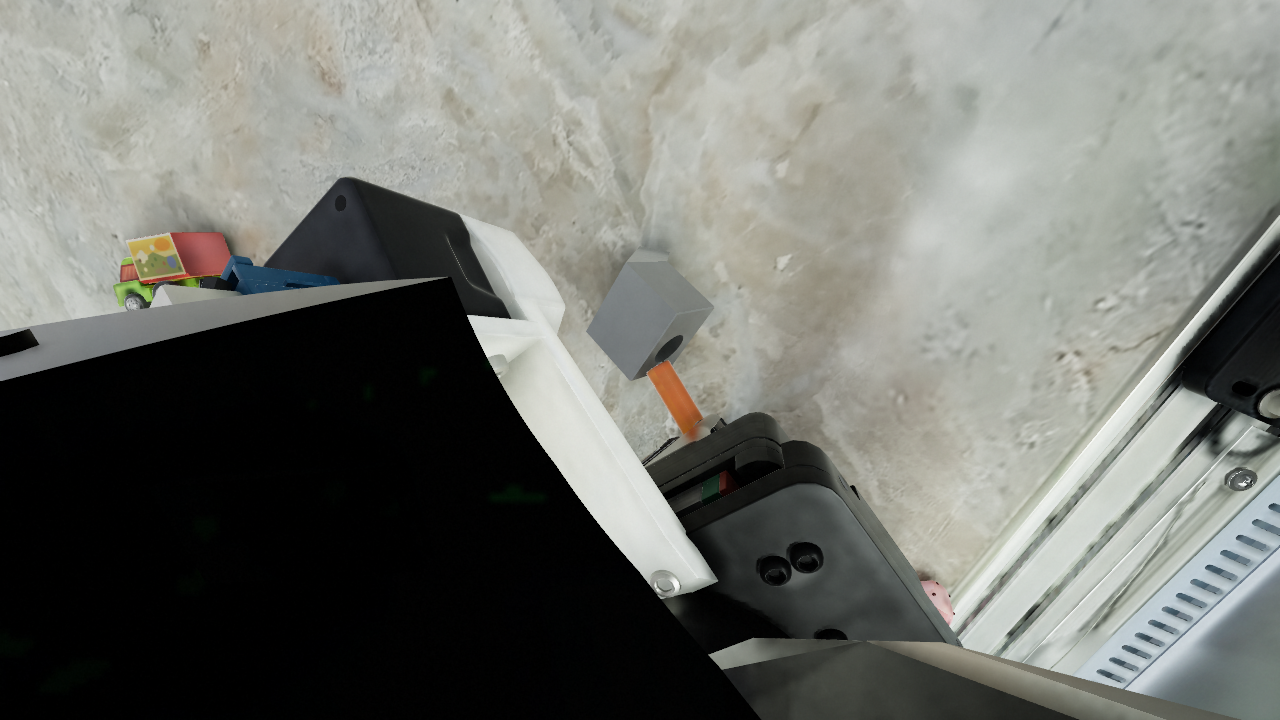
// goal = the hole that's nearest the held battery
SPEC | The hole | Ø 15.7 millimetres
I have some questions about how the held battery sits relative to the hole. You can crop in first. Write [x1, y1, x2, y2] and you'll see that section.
[580, 300, 730, 450]
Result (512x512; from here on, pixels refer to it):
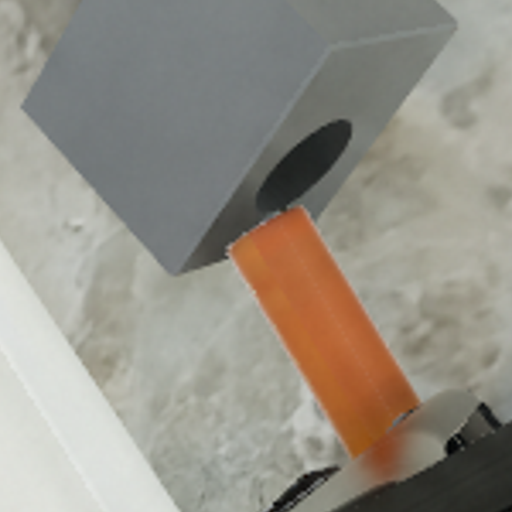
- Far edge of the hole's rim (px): (316, 182)
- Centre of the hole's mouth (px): (303, 167)
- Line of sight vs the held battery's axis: 85.6 degrees
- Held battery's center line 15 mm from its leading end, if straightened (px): (347, 316)
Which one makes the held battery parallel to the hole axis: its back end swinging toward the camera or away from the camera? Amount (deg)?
13.6 degrees toward
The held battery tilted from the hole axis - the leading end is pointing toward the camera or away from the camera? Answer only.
Toward
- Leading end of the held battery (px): (262, 224)
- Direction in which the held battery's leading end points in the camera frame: [-0.51, -0.85, 0.10]
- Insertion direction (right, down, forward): [-0.64, -0.69, 0.34]
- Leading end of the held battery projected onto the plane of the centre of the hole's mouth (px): (239, 200)
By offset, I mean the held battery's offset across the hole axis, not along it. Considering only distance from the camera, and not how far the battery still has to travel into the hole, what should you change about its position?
Move it farther from the camera
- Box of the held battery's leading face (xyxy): [223, 201, 300, 247]
